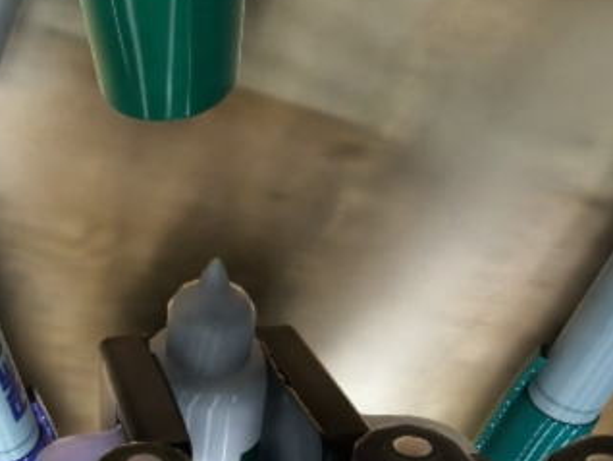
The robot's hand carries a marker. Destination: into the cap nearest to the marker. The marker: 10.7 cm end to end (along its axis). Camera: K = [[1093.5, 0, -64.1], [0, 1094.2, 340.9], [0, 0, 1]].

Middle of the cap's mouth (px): [168, 81]
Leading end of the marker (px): [216, 260]
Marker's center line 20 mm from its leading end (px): [203, 378]
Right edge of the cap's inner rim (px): [231, 75]
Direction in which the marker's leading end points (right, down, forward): [-0.06, -0.81, -0.59]
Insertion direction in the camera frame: [-0.20, -0.68, -0.70]
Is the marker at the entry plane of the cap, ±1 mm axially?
No
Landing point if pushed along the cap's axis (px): [210, 74]
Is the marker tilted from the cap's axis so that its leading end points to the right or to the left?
Right
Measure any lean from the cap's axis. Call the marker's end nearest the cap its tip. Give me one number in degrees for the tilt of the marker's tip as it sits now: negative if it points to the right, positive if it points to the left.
-7°
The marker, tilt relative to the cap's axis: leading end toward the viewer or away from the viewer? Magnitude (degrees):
11° away
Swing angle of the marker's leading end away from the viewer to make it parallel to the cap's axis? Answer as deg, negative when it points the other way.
-11
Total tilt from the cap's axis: 13°
